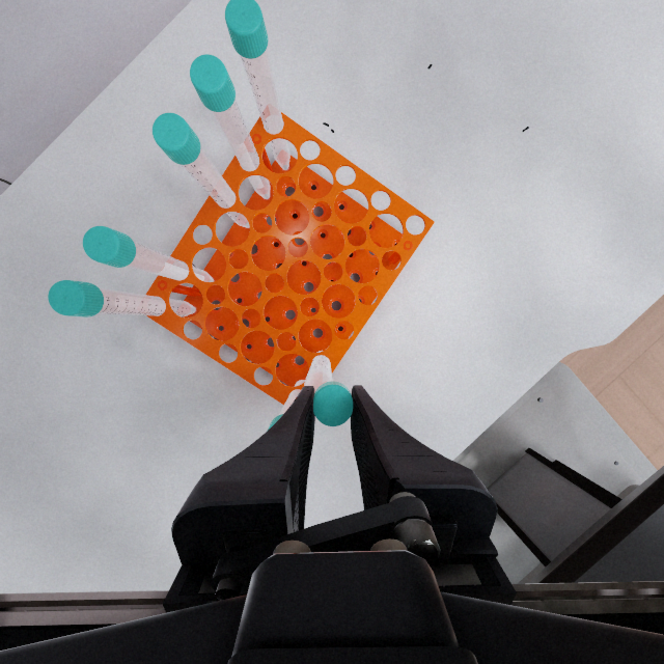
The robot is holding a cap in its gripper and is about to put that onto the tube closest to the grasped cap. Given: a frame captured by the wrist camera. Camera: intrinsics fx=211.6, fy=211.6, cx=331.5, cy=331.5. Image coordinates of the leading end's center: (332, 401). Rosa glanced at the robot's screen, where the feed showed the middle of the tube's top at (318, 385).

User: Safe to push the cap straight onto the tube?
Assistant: Not yet. Swing the cap's rear end 9 degrees farther from the camera, pivoting on its leading end. Move the cap 8.4 mm left and 5.0 mm closer to the camera. Then push it straight on.
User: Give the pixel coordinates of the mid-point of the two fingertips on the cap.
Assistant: (332, 398)
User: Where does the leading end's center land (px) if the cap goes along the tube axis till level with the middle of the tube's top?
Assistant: (332, 394)
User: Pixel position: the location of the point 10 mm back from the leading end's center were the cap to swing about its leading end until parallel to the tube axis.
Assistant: (333, 408)
